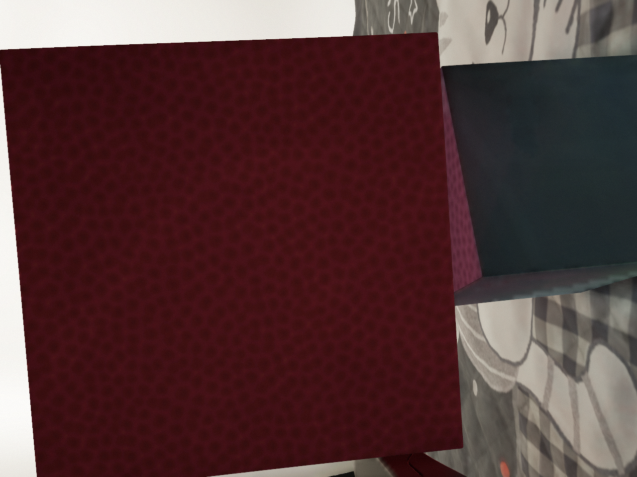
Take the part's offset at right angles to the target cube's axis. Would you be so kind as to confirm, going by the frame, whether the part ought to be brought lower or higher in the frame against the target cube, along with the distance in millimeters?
Higher, 10.7 mm
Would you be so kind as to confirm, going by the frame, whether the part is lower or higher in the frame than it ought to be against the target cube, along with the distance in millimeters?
Lower, 10.7 mm
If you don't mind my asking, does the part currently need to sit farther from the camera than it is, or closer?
closer
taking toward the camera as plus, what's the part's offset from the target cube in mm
-11.6 mm
